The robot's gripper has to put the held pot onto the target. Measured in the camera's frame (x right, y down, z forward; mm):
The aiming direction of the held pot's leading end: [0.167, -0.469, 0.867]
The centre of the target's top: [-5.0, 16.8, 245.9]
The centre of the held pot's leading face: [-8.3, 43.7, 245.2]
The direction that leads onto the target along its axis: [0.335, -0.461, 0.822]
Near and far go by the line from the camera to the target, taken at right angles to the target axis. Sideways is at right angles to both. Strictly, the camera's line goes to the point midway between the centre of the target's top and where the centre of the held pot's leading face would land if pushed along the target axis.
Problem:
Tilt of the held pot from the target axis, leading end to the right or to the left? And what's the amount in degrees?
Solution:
9° left
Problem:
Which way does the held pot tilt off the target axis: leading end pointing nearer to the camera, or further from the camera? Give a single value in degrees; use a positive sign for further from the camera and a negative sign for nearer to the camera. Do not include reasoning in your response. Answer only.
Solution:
5
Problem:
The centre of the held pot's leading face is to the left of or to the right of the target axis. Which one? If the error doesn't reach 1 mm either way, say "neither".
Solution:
right
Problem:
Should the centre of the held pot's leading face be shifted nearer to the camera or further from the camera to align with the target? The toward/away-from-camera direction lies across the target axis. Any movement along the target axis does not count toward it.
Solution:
nearer
